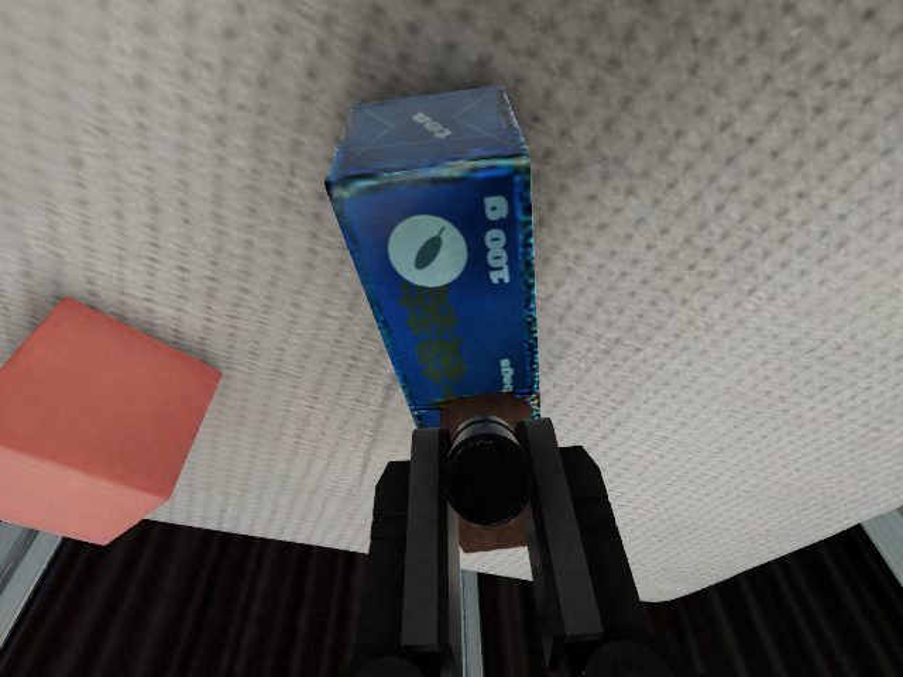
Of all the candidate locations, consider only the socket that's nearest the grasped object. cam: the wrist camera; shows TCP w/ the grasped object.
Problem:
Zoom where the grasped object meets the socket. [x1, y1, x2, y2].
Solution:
[400, 340, 660, 600]
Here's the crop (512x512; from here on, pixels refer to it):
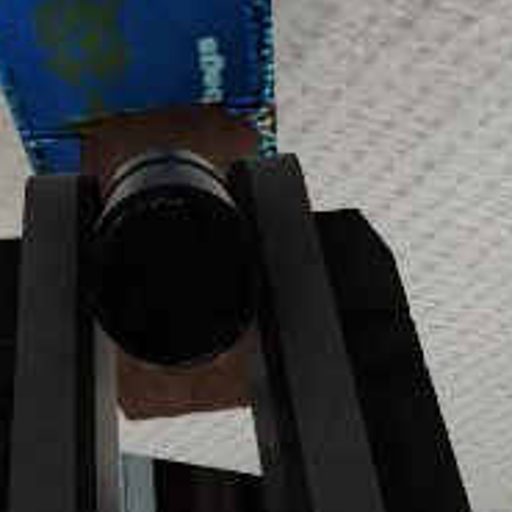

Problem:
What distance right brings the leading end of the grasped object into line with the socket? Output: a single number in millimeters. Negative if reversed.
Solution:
0.4

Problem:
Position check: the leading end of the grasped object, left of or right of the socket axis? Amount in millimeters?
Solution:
0.4 mm left

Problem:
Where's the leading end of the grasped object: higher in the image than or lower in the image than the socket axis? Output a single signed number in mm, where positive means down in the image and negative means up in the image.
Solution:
-10.9

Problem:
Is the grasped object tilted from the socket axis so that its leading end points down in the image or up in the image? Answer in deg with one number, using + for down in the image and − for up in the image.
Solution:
-8.6

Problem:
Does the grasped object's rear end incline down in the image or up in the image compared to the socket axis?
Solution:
down
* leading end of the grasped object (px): (168,211)
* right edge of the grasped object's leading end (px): (232,211)
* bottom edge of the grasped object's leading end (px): (169,277)
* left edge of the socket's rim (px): (104,297)

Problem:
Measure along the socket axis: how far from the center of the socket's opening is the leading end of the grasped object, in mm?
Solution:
Hard to tell from nearly end-on: probably 6 to 20 mm. A side view would help.
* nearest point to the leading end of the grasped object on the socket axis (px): (173,303)
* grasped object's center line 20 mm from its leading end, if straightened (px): (163,203)
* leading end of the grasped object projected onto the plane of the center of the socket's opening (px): (171,216)
